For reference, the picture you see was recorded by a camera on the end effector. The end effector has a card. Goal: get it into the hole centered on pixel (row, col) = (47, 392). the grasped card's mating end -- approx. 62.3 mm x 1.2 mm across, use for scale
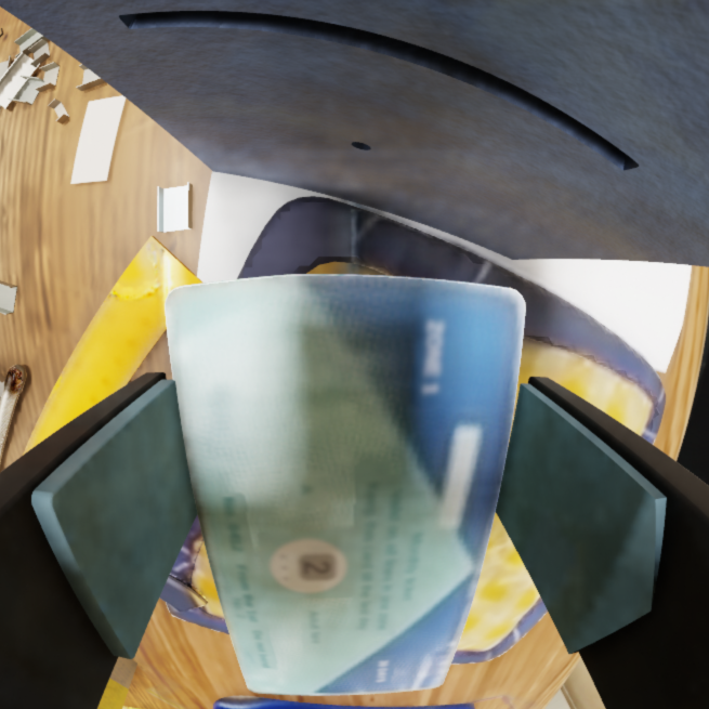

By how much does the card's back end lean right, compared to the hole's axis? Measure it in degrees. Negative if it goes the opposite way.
15
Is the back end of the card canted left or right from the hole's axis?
Right
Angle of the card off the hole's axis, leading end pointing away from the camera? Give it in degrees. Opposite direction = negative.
-2
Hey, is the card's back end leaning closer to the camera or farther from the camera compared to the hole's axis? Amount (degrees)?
Farther, 2°
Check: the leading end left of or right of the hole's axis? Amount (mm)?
Right, 3.4 mm
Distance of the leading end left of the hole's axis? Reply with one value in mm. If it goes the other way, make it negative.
-3.4
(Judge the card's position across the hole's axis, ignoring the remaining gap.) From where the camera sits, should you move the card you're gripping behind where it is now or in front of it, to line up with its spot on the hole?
In front
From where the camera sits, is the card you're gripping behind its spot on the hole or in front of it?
Behind
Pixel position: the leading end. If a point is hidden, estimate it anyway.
(348, 273)
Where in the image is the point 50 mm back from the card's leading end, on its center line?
(346, 532)
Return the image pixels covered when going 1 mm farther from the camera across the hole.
4.7
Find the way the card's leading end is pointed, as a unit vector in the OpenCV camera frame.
[0.01, -0.93, -0.37]
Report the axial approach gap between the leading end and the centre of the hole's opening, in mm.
26.0 mm
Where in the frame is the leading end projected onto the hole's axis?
(323, 260)
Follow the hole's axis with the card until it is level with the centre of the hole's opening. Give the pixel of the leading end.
(392, 128)
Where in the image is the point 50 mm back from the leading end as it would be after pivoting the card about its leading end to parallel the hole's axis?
(280, 529)
